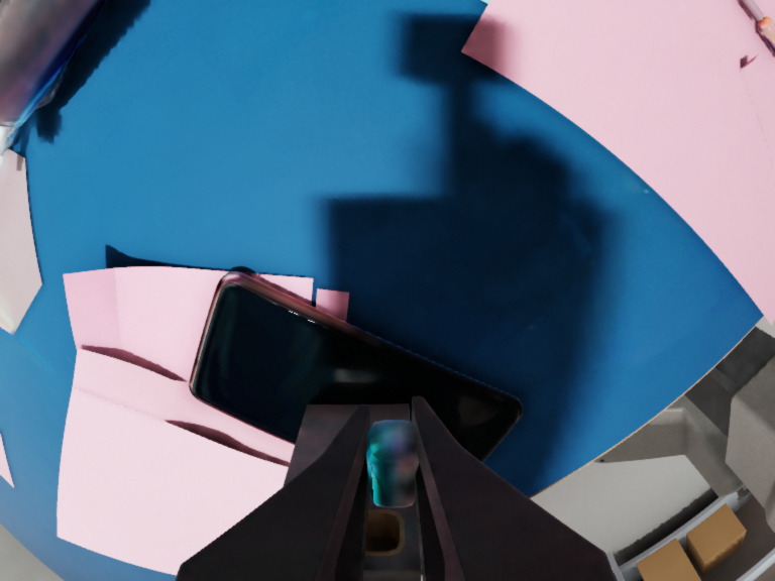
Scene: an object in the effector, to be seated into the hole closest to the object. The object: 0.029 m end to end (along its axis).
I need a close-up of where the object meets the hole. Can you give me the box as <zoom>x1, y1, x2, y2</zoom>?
<zoom>280, 361, 500, 581</zoom>
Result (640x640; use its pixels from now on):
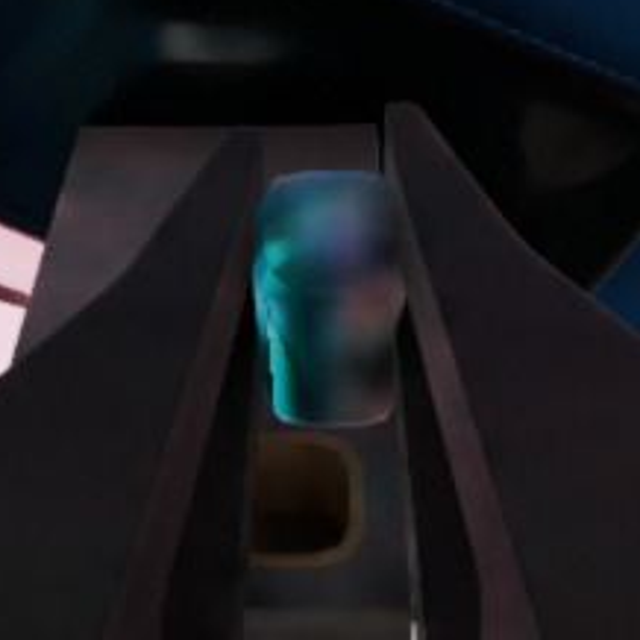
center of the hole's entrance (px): (283, 496)
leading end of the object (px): (332, 384)
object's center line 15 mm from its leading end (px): (332, 301)
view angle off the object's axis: 35 degrees
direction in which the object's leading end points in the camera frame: [0.02, 0.92, 0.40]
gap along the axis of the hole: 15.4 mm
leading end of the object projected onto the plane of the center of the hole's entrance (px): (334, 462)
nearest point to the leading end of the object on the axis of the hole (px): (276, 421)
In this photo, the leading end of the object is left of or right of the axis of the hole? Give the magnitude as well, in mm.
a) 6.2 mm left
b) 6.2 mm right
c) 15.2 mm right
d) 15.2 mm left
b
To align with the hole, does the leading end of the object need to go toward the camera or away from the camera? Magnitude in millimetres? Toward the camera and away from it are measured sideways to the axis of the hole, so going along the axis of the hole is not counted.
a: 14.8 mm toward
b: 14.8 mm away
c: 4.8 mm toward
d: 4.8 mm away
c
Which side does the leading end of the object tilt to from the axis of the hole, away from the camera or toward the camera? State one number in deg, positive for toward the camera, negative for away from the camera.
-4
